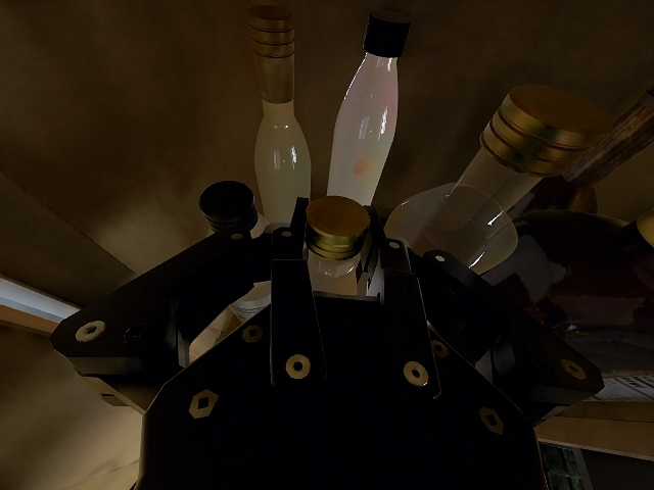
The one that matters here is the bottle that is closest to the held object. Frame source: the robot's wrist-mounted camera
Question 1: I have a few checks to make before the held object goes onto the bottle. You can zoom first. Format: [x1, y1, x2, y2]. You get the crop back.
[290, 180, 410, 300]
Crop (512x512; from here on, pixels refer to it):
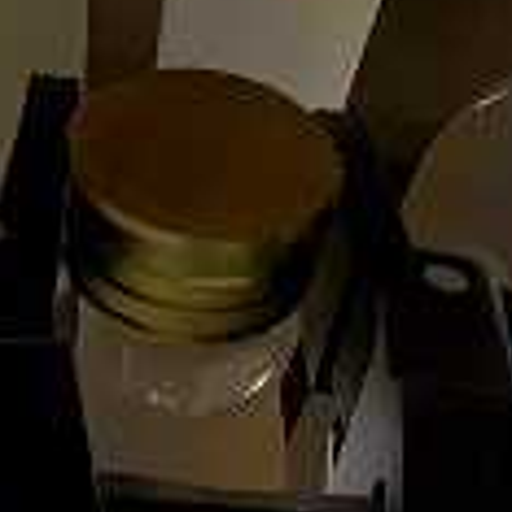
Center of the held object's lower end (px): (186, 247)
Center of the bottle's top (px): (196, 280)
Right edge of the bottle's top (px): (311, 303)
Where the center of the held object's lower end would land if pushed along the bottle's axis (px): (181, 274)

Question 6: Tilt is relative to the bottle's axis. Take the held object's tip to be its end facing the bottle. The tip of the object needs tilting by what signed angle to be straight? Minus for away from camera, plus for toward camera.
-9°

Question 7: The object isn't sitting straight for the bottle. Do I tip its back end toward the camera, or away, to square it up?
Toward
